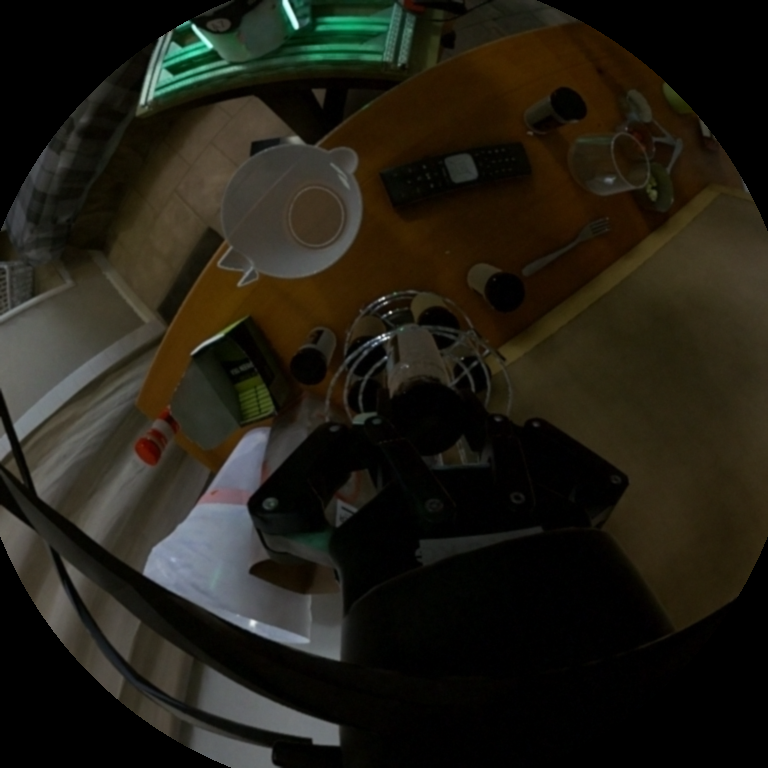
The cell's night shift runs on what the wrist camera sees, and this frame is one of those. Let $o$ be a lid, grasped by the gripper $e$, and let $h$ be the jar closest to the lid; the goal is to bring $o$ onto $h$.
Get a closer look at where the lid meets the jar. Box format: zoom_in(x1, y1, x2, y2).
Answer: zoom_in(370, 330, 500, 460)
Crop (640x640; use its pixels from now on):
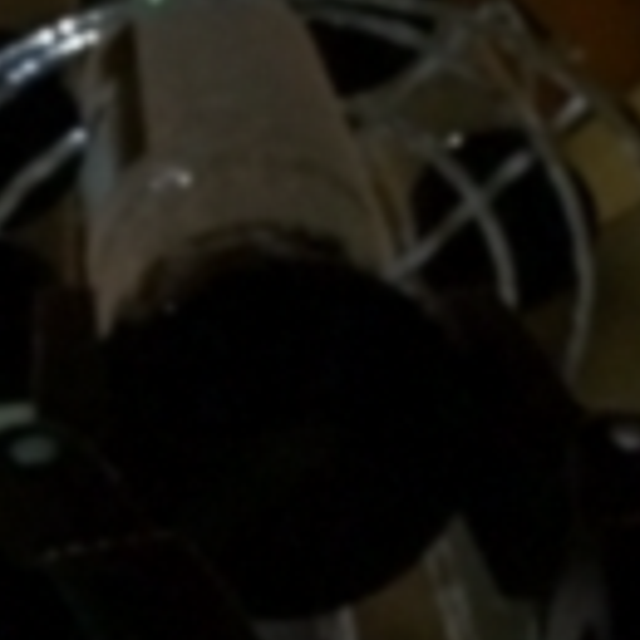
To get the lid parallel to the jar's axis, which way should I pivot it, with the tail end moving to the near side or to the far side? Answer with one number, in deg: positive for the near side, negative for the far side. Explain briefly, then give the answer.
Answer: Leading end at (272, 411)
10 mm back along its center line: (284, 445)
If it were straight, that would be at (282, 463)
The difference has a component of 16.0 px to the near side
At about 6.7 px/mm, that's 16.0 / 6.7 = 2.4 mm
Its tail end leans asin(2.4 / 10) = 14° that way, so its leading end points to the far side
So: -14
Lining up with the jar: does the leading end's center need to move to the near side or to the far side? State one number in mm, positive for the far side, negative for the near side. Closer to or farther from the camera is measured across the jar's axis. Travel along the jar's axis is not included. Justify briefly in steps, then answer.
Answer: Leading end at (272, 411), jar at (245, 294)
Gap along the axis ≈ 25.9 mm
Pushed straight on, it lands at (248, 296)
Its miss has a component of 2.9 px to the far side
Scale that way ≈ 6.17 px/mm
Offset = 2.9 / 6.17 = 0.5 mm
So: -0.5
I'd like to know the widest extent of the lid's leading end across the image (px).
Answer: 372 px
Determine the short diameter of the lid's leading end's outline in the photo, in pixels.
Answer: 338 px
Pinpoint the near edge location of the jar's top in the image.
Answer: (216, 159)
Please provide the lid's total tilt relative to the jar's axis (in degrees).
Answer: 14°
